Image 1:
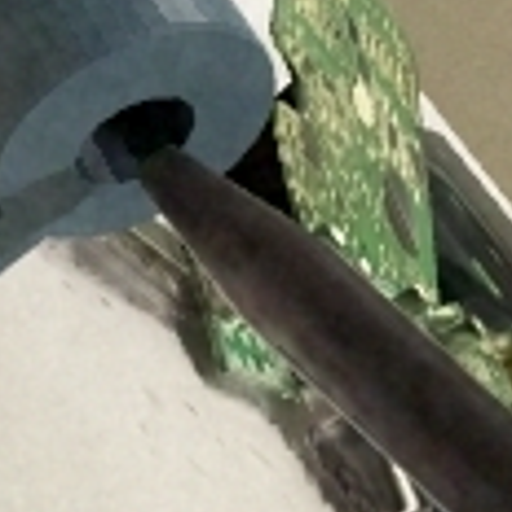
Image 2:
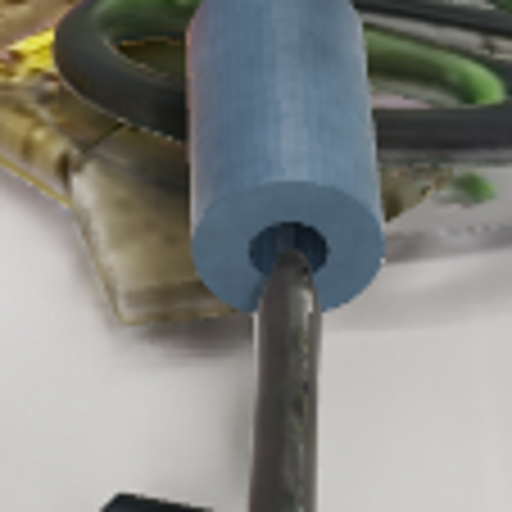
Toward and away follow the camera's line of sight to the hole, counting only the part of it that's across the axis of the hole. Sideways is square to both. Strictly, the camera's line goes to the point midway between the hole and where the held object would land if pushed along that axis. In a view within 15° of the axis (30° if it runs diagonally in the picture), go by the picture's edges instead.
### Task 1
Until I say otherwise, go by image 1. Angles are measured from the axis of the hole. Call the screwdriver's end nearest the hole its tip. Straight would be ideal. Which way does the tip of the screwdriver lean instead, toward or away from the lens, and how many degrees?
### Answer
Away from the lens, 7.5°

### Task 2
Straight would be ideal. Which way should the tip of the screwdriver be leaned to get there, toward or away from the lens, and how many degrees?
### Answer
Toward the lens, 7.5°

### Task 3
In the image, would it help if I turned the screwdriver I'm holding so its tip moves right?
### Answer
Yes
